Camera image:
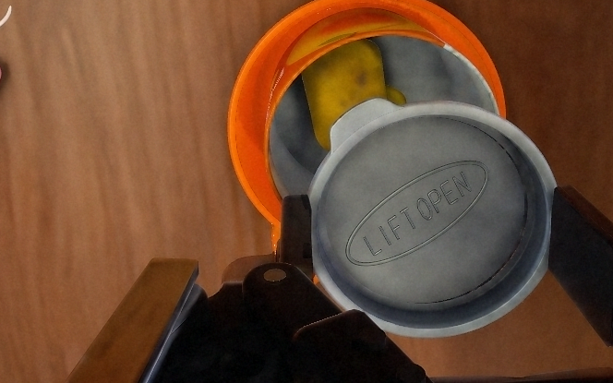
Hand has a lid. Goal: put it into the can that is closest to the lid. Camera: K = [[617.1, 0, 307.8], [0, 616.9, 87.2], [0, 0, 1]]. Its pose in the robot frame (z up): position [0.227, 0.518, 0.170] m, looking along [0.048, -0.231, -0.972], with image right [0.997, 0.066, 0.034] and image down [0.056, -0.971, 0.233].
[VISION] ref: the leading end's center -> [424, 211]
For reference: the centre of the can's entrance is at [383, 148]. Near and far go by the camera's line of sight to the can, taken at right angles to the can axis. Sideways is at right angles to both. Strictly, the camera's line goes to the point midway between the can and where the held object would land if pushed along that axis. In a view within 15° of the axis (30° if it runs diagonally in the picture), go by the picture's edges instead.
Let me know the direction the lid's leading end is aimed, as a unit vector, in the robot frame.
[0.02, 0.00, -1.00]

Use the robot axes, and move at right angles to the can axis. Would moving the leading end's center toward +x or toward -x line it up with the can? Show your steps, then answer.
Move to the right ≈ -2.4 mm, along [0.87, 0.50, 0.00]
Move further from the camera ≈ -20.8 mm, along [0.50, -0.87, 0.00]
x: -2.4 × 0.87 + -20.8 × 0.5 = -12.5 mm
=> -x

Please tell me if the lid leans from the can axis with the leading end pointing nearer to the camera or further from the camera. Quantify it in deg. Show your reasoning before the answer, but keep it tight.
If it were straight, the lid would be seen about 28° from end-on
It's seen about 27° from end-on
Its back end leans 28 - 27 = 1° nearer to the camera, so its leading end points further from the camera
=> Further, 1 degree

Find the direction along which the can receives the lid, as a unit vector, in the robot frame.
[0.00, 0.00, -1.00]

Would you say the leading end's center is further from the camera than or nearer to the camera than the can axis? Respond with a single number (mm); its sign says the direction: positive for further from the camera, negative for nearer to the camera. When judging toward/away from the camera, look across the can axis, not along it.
20.8
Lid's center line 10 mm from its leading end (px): [432, 228]
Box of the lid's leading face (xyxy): [314, 104, 535, 309]
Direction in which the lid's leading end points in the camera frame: [-0.02, -0.23, 0.97]
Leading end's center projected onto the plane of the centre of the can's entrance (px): [423, 208]
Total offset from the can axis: 20.9 mm
